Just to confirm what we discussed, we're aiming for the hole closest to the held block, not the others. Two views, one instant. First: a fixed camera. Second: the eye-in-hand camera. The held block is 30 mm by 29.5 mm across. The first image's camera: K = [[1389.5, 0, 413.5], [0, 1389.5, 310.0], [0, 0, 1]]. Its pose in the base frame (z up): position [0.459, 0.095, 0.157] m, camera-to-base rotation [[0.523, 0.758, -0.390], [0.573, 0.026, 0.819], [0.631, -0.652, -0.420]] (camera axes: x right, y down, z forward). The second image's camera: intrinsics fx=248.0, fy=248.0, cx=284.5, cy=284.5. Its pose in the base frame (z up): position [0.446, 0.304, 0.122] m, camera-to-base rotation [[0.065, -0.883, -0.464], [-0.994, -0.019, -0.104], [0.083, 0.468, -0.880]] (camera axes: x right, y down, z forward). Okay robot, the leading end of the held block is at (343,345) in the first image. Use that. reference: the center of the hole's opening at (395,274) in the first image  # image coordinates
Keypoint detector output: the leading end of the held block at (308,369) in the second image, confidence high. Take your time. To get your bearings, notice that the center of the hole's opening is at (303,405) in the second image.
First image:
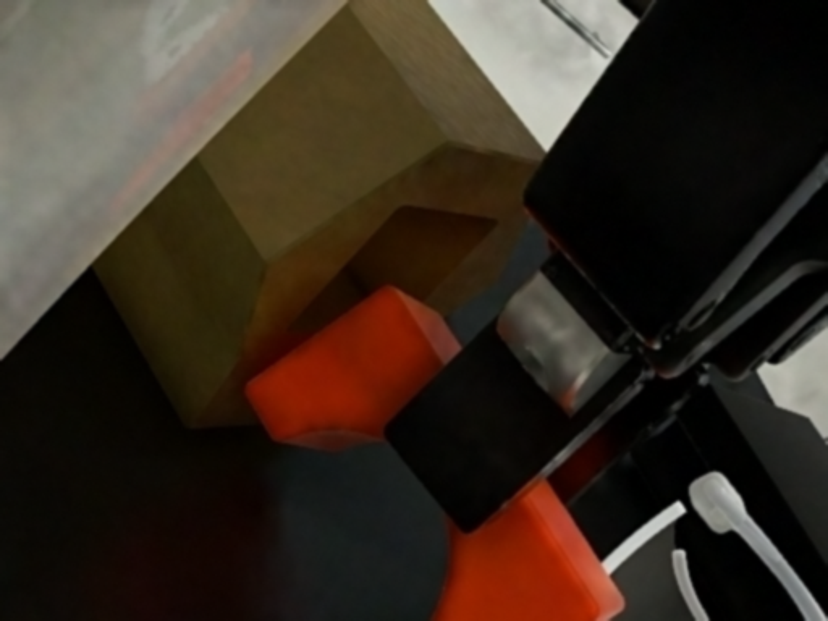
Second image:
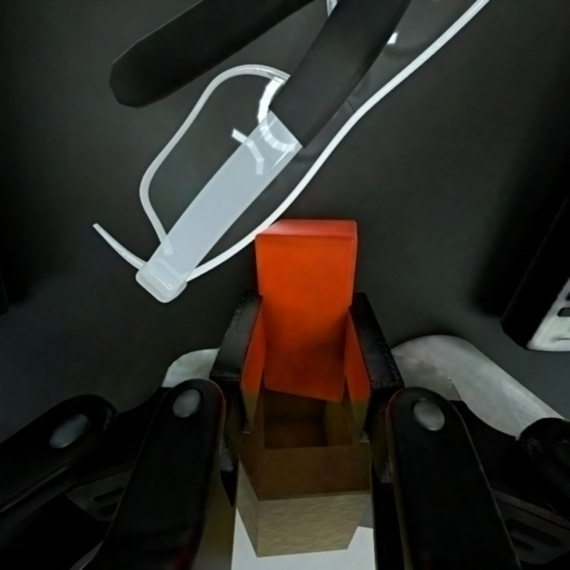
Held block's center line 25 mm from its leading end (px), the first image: (419,469)
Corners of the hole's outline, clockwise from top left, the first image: (400,204), (502,219), (390,334), (283,332)
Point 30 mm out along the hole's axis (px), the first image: (492,413)
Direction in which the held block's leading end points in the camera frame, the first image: [-0.52, -0.81, 0.29]
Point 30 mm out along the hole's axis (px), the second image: (312,345)
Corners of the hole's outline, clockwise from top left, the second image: (263,374), (331,373), (354,445), (263,449)
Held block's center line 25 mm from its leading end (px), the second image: (309,319)
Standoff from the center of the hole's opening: 4 mm
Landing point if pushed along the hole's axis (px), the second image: (307,376)
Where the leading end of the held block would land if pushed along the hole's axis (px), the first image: (331,327)
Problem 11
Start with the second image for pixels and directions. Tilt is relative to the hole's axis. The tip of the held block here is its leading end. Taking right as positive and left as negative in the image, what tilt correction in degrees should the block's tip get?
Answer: -6°
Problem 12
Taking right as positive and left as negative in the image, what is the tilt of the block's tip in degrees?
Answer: 6°
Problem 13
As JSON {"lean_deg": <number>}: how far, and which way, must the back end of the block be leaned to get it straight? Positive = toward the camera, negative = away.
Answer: {"lean_deg": 3}
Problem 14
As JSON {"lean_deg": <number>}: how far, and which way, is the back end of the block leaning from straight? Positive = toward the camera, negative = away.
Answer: {"lean_deg": -3}
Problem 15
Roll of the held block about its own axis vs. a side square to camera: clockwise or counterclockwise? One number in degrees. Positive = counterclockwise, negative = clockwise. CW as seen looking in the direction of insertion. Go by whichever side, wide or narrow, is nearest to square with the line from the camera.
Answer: -9
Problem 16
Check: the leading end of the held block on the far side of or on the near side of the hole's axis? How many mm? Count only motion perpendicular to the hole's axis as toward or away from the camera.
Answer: Far side, 15 mm
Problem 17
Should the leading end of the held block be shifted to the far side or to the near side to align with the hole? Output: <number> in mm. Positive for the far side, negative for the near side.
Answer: -15
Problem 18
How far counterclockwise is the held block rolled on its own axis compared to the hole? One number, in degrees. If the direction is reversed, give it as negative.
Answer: -19
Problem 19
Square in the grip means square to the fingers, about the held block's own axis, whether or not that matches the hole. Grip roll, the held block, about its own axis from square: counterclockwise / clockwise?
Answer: Clockwise
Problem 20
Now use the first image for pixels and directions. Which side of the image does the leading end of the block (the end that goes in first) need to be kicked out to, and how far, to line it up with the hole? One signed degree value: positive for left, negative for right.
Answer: 2°
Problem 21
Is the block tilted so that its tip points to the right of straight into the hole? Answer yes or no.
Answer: yes
